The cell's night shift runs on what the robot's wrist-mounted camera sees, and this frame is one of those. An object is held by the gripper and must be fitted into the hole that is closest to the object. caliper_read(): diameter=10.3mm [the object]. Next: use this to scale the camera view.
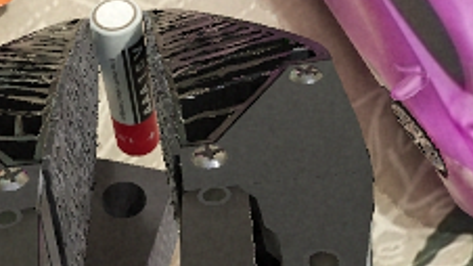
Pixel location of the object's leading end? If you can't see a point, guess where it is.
(138, 142)
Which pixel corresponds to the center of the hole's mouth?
(123, 199)
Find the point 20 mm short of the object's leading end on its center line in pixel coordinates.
(128, 90)
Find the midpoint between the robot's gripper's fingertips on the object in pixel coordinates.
(119, 33)
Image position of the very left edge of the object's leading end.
(117, 145)
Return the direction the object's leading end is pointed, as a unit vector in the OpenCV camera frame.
[0.13, 0.63, 0.76]
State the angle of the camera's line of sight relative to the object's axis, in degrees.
36
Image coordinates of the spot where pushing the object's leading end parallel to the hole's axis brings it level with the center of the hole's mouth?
(143, 207)
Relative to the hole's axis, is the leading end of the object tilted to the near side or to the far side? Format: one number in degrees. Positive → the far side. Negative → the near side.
+5
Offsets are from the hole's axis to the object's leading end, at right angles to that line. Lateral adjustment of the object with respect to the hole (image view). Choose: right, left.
Left
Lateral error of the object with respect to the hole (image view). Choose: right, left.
Right
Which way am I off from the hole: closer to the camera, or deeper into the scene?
Closer to the camera.
